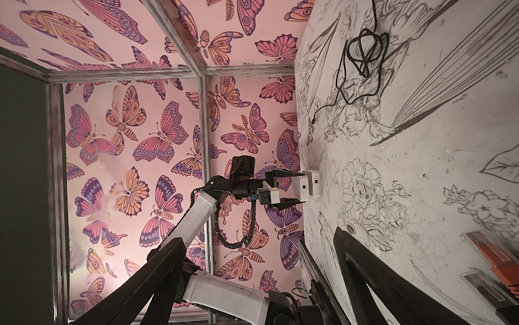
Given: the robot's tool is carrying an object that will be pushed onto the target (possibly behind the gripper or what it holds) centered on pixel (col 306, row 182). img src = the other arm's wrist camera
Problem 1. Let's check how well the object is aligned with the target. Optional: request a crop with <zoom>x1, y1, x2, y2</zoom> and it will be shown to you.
<zoom>260, 140, 360, 240</zoom>
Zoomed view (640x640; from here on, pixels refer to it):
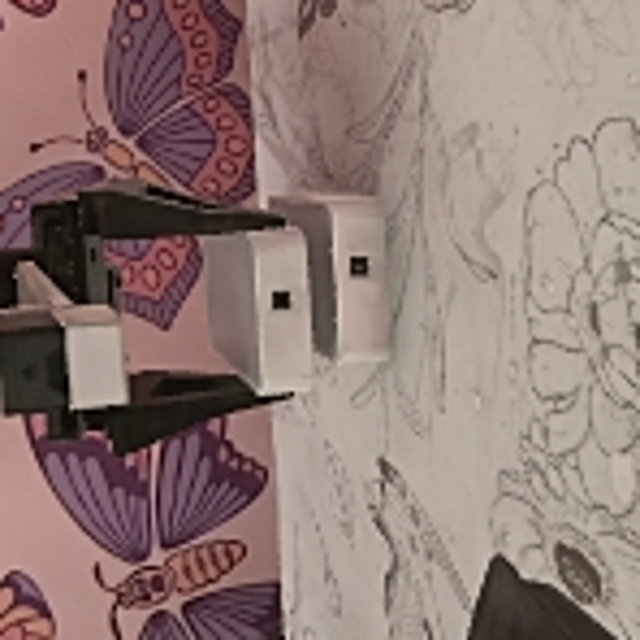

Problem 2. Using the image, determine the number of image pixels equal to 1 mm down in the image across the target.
2.3

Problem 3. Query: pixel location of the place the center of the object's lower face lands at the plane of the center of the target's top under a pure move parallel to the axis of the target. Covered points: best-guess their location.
[297, 293]

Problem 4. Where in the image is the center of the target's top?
[299, 271]

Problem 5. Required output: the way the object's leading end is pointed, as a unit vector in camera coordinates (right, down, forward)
[1.00, -0.07, 0.02]

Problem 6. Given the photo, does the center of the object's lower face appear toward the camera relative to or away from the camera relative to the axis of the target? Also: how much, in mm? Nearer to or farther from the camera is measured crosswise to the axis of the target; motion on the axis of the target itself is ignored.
Unclear from this view: probably between 11.0 mm toward and 16.0 mm away. I'd look again from closer, or from another side.

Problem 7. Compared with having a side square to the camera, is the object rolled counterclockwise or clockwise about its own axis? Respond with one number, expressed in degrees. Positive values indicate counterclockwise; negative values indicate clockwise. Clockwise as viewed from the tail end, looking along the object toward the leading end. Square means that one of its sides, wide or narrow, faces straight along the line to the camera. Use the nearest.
-9

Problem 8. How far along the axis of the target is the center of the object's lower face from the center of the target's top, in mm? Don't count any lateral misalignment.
9.4 mm

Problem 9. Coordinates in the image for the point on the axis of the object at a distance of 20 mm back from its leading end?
[233, 297]

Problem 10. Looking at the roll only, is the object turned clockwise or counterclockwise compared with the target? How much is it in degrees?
clockwise, 2 degrees

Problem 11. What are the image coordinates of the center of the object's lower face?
[277, 294]

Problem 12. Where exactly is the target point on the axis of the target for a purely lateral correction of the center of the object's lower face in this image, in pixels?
[278, 272]
